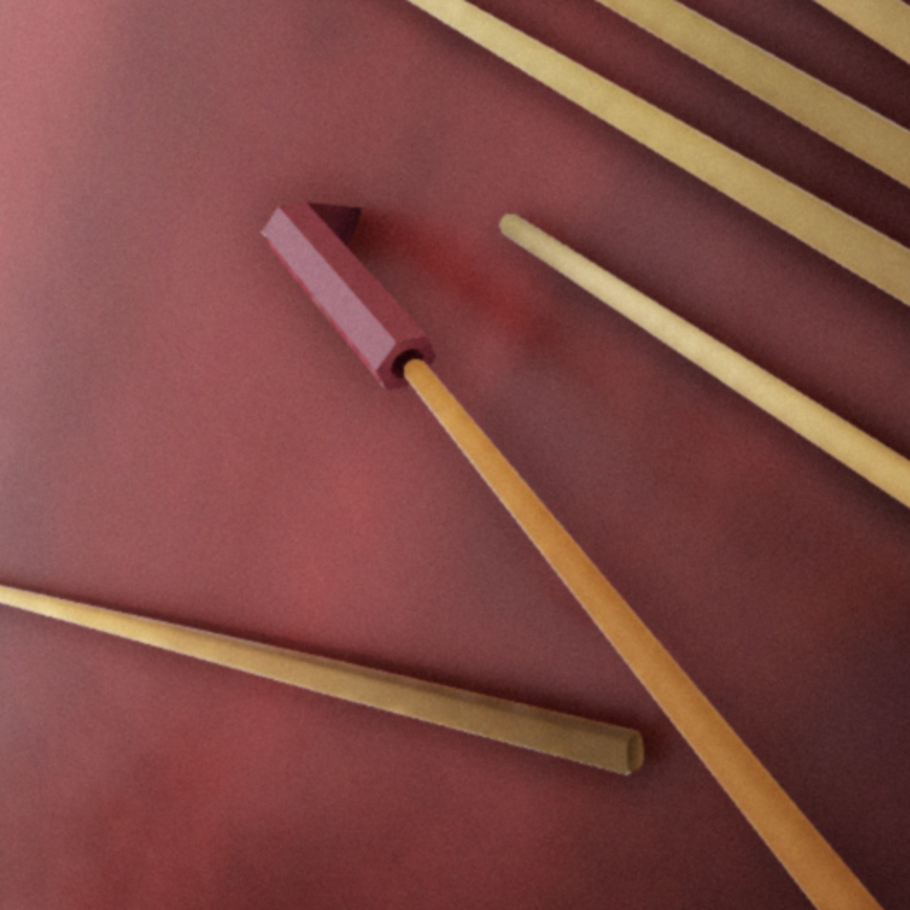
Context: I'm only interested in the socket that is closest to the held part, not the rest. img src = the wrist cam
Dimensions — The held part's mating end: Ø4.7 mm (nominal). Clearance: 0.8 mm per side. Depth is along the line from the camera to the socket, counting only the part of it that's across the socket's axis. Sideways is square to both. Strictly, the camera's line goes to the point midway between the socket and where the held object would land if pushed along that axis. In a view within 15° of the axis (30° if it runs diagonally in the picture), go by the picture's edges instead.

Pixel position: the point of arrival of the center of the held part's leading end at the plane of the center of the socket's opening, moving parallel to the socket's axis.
(409, 363)
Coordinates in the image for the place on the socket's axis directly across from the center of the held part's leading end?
(408, 365)
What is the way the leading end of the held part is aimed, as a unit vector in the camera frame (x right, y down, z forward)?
[-0.45, -0.60, 0.66]
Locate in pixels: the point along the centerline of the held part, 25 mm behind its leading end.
(491, 464)
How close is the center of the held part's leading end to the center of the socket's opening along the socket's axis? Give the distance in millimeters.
1 mm
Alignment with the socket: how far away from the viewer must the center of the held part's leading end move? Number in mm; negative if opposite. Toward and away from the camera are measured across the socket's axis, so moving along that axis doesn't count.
0
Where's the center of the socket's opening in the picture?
(406, 363)
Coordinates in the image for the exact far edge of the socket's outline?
(414, 372)
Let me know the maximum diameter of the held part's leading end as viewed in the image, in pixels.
24
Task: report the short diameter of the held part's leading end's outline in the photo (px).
14
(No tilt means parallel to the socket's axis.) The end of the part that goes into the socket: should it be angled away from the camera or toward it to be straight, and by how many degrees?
Away from the camera, 3°
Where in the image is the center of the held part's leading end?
(411, 365)
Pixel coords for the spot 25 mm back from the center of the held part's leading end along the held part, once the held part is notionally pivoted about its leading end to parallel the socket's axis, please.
(491, 458)
